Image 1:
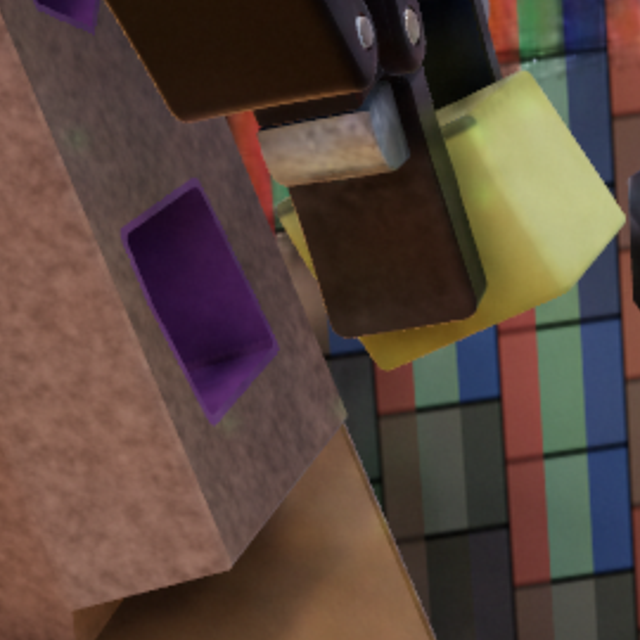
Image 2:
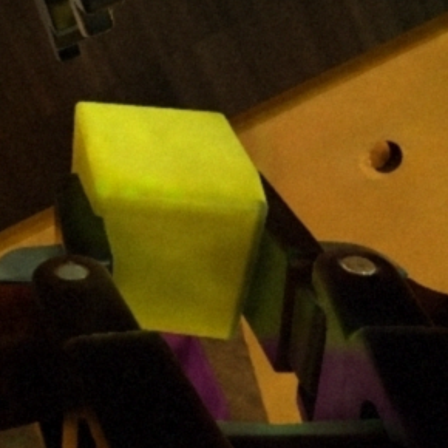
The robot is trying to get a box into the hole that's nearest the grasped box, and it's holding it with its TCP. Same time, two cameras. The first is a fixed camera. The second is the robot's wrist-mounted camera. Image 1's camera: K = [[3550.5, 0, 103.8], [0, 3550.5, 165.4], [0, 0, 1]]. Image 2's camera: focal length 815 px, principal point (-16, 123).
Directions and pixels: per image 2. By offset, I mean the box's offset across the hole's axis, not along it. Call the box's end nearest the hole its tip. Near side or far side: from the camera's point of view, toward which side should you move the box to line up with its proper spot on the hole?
Near side

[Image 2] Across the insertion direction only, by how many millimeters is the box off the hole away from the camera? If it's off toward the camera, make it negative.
+1.8 mm

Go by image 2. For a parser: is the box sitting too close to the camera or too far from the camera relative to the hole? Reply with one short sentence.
It is too far from the camera.

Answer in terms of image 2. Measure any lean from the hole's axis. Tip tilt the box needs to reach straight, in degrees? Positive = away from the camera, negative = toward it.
-8°

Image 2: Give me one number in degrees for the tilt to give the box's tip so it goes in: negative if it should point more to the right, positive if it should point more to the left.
-3°
